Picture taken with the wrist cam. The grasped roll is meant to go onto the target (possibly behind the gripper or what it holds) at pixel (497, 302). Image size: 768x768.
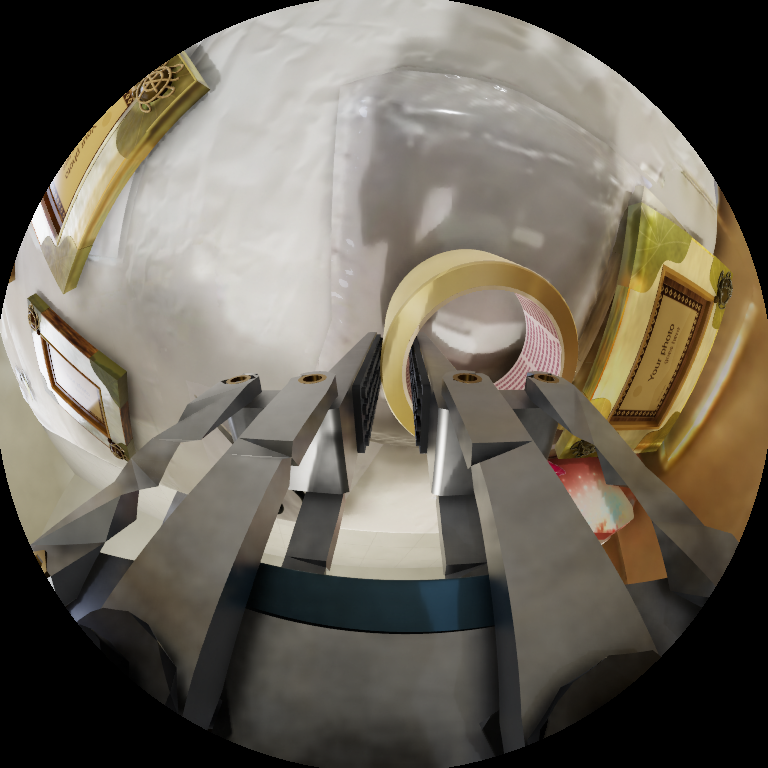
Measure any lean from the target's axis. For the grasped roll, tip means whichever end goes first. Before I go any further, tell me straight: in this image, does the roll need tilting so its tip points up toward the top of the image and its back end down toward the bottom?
Yes
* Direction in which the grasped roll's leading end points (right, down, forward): [0.04, -0.53, 0.85]
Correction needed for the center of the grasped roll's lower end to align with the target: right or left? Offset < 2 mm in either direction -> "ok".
Right
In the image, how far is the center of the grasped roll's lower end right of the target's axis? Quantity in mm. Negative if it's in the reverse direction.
-19
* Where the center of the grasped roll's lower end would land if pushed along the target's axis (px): (464, 330)
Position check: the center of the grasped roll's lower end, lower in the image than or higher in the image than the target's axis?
Lower
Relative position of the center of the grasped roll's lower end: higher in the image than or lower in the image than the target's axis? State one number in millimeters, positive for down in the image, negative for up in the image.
19
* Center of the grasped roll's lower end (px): (468, 335)
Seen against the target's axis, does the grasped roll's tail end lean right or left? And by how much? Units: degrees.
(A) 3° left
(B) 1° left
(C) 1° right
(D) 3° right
A
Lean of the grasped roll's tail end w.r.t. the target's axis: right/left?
Left
